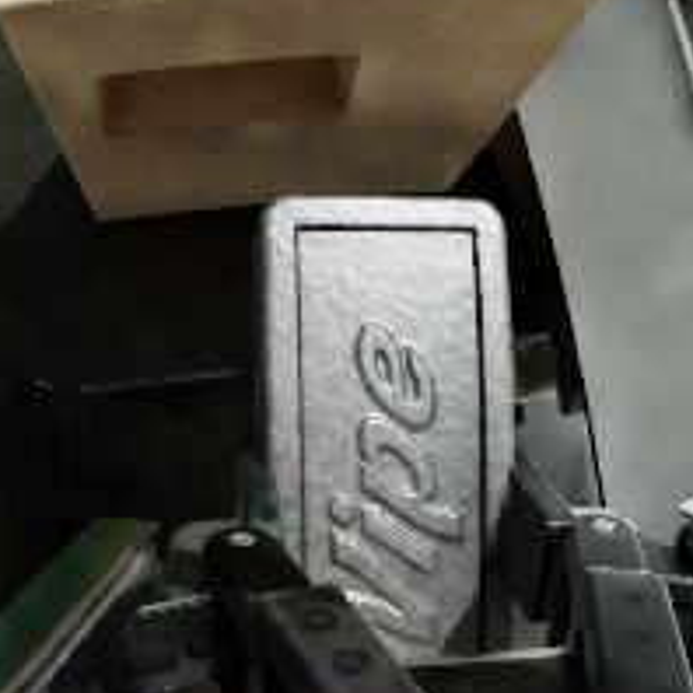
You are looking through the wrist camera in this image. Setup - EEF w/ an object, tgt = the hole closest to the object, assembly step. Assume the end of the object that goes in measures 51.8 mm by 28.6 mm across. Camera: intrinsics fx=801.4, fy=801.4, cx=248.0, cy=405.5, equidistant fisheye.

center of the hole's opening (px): [225, 96]
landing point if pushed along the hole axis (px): [358, 119]
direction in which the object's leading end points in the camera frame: [-0.02, -1.00, 0.04]
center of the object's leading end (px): [372, 208]
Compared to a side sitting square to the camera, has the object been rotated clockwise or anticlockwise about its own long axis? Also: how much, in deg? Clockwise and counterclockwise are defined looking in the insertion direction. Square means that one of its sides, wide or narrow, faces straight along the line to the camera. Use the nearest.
10.2° clockwise
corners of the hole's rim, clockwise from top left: [84, 77], [365, 53], [343, 117], [106, 138]
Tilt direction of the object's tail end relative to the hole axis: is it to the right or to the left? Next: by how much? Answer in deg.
5.2° left
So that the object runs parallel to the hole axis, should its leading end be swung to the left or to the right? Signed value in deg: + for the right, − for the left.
-5.2
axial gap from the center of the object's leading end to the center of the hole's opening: 21.3 mm
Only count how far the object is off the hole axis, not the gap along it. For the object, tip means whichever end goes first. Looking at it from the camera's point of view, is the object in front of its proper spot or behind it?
behind
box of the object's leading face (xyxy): [265, 189, 492, 226]
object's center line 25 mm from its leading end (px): [377, 322]
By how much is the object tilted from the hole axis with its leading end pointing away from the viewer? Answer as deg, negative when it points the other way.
-1.2
